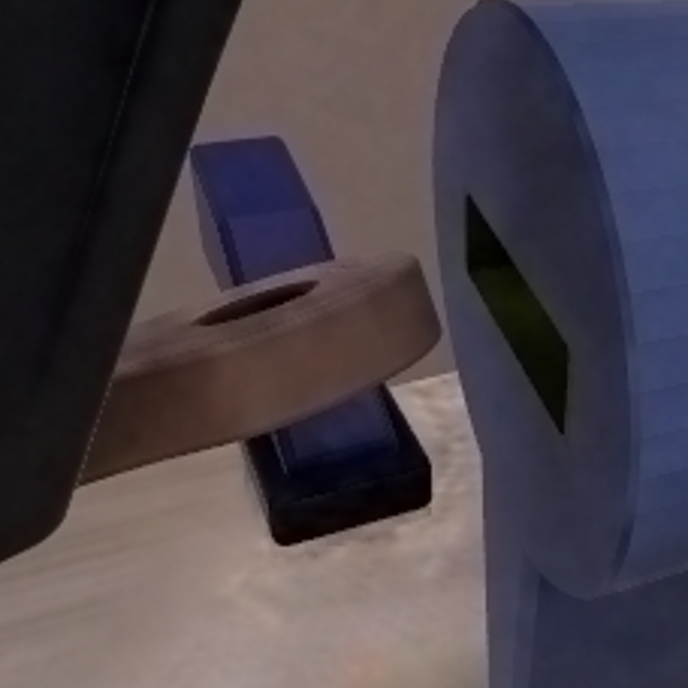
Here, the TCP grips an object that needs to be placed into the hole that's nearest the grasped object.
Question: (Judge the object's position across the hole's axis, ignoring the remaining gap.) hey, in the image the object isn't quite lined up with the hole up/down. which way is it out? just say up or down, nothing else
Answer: up

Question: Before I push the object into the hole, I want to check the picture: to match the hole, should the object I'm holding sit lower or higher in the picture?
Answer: lower

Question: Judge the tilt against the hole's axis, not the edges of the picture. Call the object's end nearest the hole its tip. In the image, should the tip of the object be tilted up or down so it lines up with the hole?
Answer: down

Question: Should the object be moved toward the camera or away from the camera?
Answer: away from the camera

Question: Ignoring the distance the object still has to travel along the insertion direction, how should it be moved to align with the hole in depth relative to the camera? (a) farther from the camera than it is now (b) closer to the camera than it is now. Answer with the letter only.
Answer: a

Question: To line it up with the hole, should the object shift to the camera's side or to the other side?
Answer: the other side

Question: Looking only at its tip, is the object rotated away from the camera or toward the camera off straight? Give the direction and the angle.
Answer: Toward the camera, 7°

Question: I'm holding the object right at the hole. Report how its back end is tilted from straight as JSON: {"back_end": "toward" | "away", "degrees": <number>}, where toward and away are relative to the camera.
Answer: {"back_end": "away", "degrees": 7}
